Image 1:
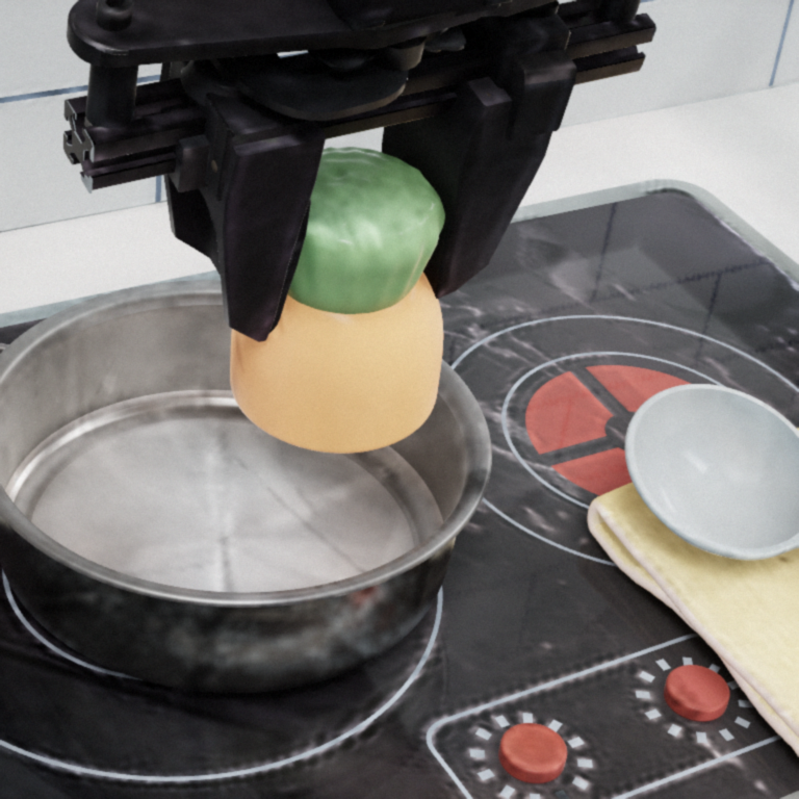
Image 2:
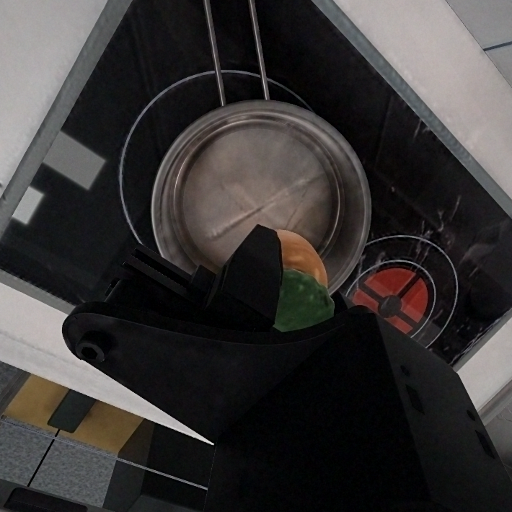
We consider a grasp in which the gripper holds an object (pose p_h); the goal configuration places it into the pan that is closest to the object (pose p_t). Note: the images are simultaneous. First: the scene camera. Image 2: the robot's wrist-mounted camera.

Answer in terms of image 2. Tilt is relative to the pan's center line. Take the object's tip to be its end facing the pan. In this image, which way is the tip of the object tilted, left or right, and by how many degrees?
Right, 2.5 degrees
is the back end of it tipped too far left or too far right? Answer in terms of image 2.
left
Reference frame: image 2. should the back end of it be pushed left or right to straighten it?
right
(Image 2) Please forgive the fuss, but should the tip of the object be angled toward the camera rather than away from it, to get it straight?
Yes
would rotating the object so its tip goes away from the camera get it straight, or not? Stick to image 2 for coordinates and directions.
no
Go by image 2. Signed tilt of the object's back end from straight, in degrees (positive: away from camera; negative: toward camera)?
-1.9°
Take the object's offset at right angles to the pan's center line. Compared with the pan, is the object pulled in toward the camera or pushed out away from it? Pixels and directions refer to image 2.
Pushed out
